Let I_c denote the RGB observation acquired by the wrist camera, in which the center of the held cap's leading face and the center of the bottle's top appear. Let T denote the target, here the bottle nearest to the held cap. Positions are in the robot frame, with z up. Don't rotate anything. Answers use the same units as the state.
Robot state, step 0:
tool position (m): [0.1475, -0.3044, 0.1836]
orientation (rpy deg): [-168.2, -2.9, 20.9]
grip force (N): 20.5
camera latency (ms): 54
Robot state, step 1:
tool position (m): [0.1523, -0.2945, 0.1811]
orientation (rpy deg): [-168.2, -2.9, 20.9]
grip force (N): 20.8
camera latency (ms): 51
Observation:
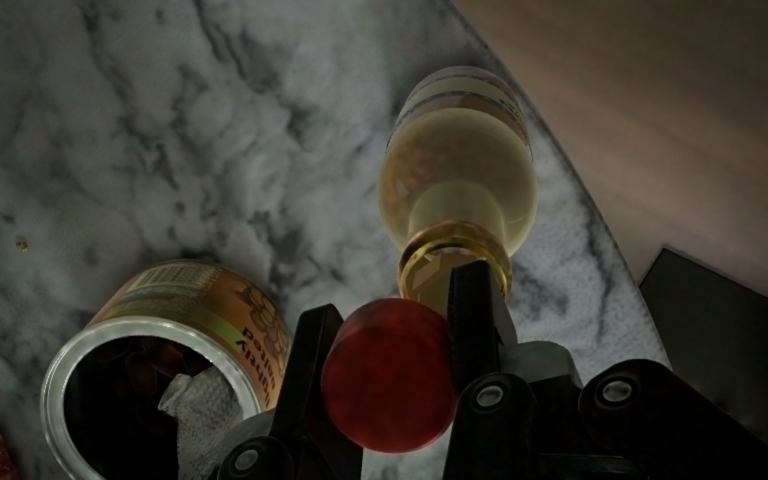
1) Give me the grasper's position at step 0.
[0.1475, -0.3044, 0.1836]

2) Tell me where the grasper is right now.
[0.1523, -0.2945, 0.1811]
